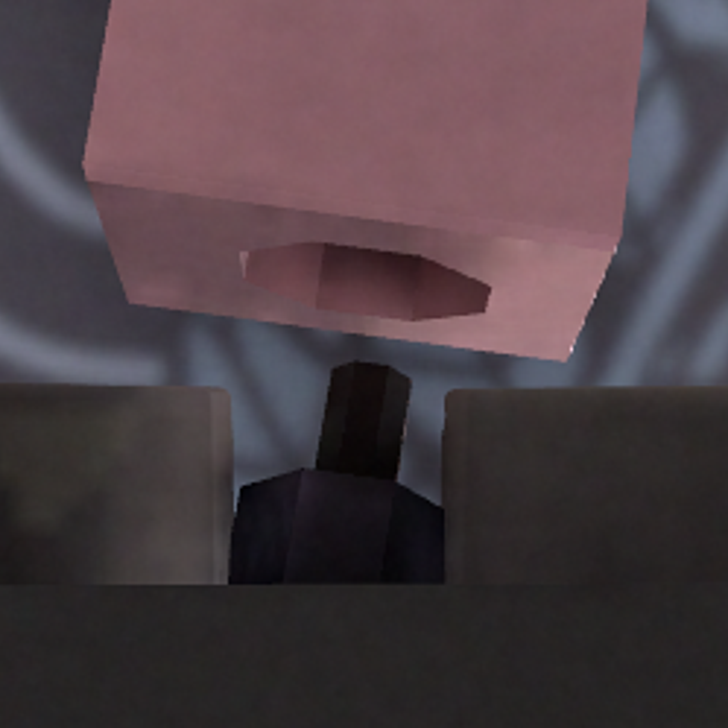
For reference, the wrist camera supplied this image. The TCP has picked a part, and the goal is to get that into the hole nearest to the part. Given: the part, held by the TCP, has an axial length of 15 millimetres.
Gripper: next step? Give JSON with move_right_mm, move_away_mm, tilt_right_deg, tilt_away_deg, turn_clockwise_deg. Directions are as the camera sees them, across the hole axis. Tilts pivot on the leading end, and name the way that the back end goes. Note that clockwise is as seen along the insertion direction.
{"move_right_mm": -0.9, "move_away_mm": -5.9, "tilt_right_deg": 2, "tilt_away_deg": 14, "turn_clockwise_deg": 0}
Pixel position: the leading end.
(371, 381)
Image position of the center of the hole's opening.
(365, 283)
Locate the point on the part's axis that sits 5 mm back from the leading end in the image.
(355, 479)
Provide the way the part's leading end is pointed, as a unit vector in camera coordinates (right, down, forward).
[0.13, -0.87, 0.47]
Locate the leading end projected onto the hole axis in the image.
(356, 348)
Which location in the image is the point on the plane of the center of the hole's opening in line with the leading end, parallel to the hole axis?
(380, 320)
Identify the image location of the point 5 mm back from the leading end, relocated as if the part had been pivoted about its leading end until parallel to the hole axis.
(357, 488)
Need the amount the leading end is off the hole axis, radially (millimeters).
6.0 mm
